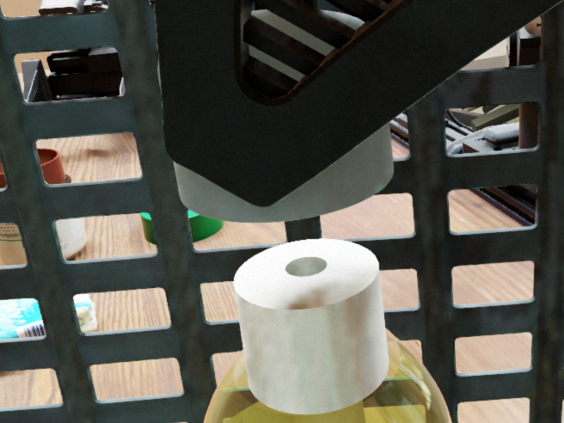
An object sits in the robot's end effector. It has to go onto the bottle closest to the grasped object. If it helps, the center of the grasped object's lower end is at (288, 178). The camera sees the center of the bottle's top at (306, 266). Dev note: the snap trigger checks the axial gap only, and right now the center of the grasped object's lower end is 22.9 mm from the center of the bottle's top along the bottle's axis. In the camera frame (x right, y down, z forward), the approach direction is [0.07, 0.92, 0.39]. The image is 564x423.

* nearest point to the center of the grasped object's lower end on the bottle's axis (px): (291, 153)

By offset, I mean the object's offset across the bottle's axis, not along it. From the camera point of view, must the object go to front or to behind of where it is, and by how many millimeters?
To behind, 12.5 mm

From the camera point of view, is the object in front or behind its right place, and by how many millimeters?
In front, 12.5 mm
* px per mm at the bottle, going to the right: 5.3
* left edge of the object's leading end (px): (180, 192)

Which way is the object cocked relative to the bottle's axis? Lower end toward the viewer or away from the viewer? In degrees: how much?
0°
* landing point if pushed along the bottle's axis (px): (304, 301)

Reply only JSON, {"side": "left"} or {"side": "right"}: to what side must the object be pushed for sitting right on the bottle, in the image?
{"side": "right"}

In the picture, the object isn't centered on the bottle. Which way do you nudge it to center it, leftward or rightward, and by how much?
Rightward, 1.1 mm
